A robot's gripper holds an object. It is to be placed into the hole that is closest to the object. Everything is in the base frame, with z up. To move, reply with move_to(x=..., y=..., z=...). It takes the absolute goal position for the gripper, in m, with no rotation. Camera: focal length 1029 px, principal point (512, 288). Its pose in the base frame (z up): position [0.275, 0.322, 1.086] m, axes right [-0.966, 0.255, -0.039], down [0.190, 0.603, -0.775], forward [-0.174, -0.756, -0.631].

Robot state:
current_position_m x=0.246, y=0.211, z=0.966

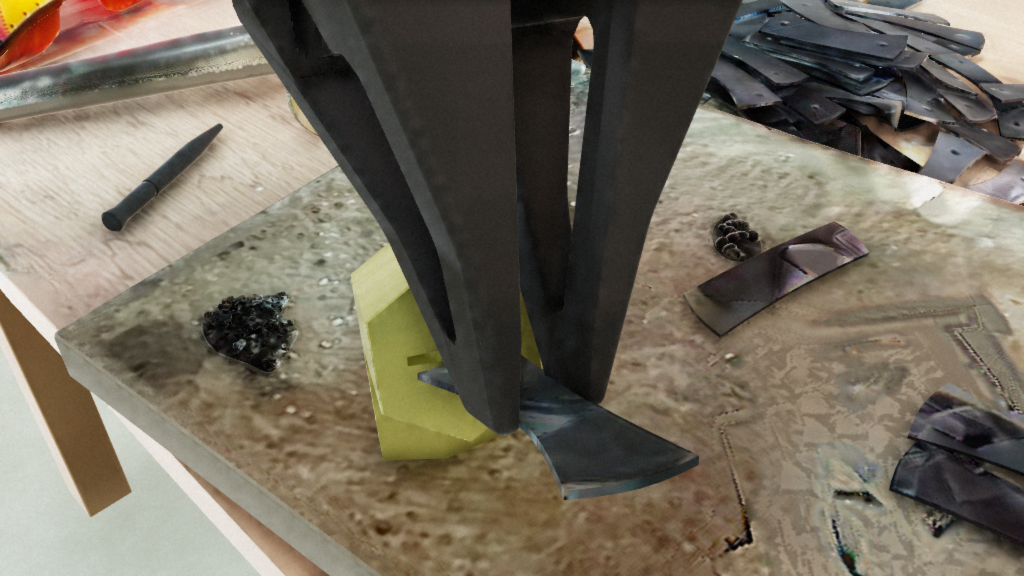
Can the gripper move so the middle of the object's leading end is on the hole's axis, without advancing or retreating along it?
move_to(x=0.246, y=0.211, z=0.966)
